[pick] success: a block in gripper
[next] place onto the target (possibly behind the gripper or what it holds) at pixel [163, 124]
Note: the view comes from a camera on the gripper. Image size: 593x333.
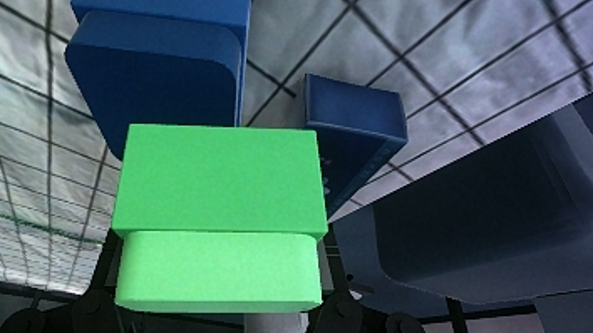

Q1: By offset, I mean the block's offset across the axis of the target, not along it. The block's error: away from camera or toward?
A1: Away from the camera.
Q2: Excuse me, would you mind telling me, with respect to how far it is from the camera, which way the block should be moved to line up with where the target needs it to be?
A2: Nearer the camera
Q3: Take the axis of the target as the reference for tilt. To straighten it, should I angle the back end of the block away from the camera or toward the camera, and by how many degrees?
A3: Toward the camera, 3 degrees
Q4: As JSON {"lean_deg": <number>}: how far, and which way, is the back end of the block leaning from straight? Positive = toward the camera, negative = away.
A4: {"lean_deg": -3}
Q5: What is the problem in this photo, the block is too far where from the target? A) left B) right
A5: B
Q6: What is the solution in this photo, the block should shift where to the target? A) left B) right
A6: A
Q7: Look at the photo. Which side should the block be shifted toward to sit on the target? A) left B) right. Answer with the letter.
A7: A
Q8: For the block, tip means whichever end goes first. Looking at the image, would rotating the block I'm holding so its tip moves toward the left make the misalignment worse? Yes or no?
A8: Yes
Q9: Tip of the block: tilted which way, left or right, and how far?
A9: 6° to the left
